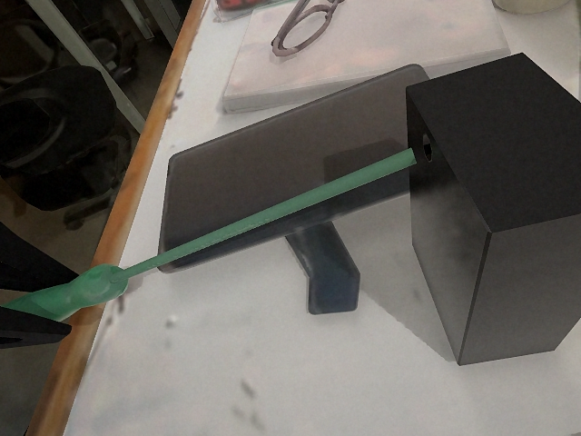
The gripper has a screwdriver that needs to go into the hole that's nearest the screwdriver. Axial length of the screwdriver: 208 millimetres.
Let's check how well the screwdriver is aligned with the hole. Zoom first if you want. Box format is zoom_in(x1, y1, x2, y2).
zoom_in(320, 90, 450, 220)
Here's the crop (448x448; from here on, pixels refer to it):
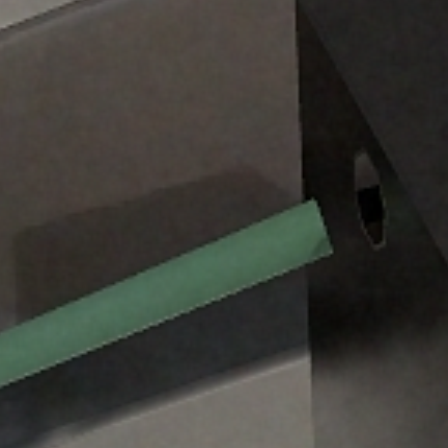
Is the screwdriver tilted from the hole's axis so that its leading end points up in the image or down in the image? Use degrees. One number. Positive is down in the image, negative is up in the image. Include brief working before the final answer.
Leading end at (325, 225)
20 mm back along its center line: (106, 315)
If it were straight, that would be at (95, 287)
The difference has a component of 31.2 px down in the image
At about 11.29 px/mm, that's 31.2 / 11.29 = 2.8 mm
Its rear end leans asin(2.8 / 20) = 8° that way, so its leading end points up in the image
=> -8
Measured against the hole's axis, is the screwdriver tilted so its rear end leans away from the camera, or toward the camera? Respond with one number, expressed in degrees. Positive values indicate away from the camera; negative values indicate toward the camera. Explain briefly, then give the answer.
If it were straight, the screwdriver would be seen about 78° from end-on
It's seen about 87° from end-on
Its rear end leans 87 - 78 = 9° away from the camera, so its leading end points toward the camera
=> 9
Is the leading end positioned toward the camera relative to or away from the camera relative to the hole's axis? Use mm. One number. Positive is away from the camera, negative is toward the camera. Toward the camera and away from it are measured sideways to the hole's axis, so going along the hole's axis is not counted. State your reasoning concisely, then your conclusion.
Leading end at (325, 225), hole at (369, 201)
Gap along the axis ≈ 3.6 mm
Pushed straight in, it lands at (368, 214)
Its miss has a component of 4.1 px away from the camera
Scale that way ≈ 3.03 px/mm
Offset = 4.1 / 3.03 = 1.4 mm
=> 1.4
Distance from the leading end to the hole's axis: 1.7 mm
